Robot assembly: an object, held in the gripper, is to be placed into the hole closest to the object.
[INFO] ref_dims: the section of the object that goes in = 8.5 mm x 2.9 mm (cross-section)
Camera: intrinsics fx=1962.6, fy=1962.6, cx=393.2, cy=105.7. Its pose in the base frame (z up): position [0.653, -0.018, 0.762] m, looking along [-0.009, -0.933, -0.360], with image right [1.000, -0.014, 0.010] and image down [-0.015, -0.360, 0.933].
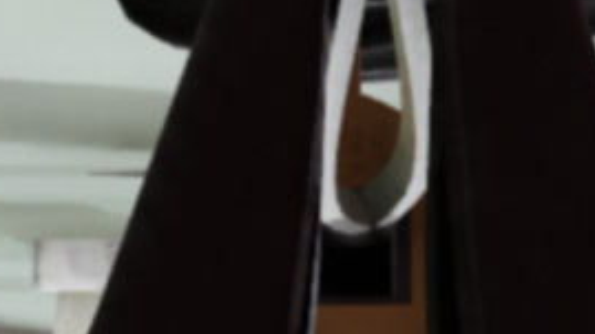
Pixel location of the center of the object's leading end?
(366, 210)
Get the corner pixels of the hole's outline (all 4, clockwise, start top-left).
(215, 197), (394, 197), (395, 295), (213, 296)
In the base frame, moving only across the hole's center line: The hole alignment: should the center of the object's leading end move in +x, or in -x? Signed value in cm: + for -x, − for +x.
0.44
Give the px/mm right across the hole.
13.8
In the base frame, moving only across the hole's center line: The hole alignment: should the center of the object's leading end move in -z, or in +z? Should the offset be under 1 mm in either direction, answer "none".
none
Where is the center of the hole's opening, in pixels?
(304, 246)
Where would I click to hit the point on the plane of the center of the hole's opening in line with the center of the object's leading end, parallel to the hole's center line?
(365, 242)
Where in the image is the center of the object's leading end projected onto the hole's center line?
(302, 214)
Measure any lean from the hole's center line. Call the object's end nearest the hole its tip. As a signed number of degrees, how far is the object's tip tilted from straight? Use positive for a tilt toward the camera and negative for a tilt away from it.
+7°
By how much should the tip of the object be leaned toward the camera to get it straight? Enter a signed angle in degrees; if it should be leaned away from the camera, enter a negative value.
-7°
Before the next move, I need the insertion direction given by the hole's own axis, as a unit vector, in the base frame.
[-0.03, -1.00, 0.00]
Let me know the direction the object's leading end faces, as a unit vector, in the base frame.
[-0.04, -0.99, 0.13]
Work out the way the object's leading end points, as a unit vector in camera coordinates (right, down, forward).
[-0.02, 0.48, 0.88]
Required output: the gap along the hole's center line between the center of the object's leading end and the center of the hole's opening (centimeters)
0.75
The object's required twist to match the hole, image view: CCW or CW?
CW
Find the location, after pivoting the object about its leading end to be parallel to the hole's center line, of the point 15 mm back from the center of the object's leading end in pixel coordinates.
(367, 134)
